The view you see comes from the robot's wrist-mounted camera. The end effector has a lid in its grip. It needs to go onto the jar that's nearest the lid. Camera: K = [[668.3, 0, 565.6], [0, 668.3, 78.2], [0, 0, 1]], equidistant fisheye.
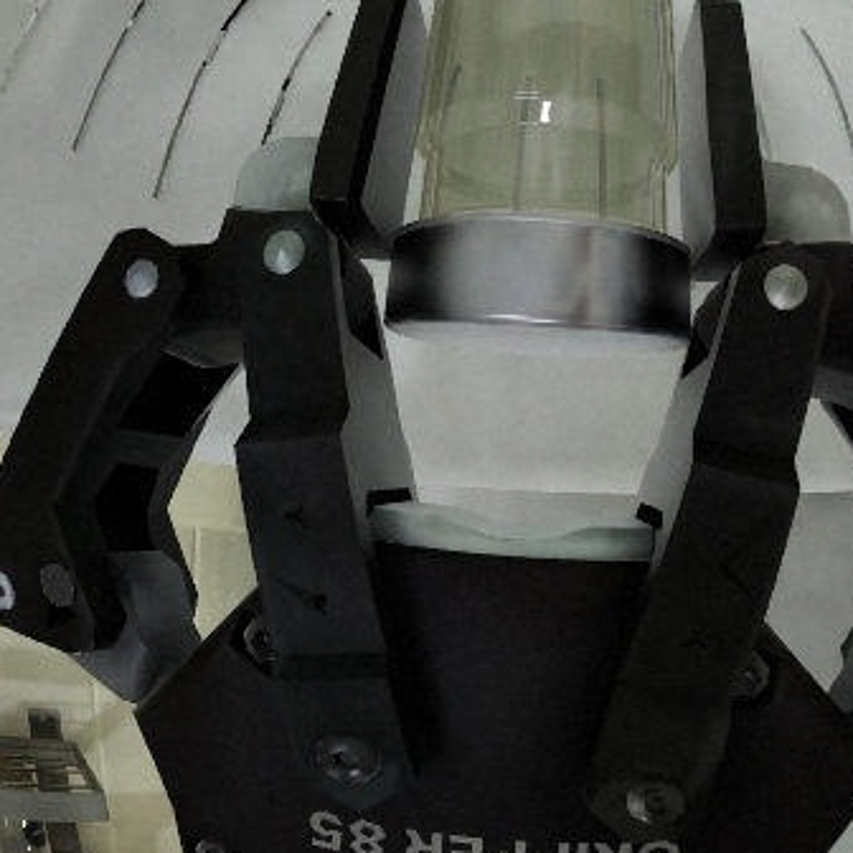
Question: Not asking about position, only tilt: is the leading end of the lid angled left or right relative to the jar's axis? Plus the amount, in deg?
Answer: 0°
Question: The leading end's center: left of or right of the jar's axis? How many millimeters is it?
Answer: 0 mm
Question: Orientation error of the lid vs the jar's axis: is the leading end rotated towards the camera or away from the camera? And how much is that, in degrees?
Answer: towards, 1°
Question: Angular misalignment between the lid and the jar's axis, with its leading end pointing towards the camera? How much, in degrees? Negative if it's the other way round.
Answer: 1
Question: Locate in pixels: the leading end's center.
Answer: [541, 254]
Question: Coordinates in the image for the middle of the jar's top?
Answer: [542, 243]
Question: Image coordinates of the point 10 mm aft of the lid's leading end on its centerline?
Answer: [537, 320]
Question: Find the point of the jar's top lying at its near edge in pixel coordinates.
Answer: [544, 204]
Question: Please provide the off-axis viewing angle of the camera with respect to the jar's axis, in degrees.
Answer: 75°
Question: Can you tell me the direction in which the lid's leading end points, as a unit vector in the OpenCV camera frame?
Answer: [0.04, -0.88, 0.48]
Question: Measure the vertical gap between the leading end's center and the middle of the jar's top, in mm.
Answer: 2 mm
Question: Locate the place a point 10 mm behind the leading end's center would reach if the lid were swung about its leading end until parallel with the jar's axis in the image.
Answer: [538, 319]
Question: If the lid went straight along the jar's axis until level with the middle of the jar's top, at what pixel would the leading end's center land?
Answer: [542, 239]
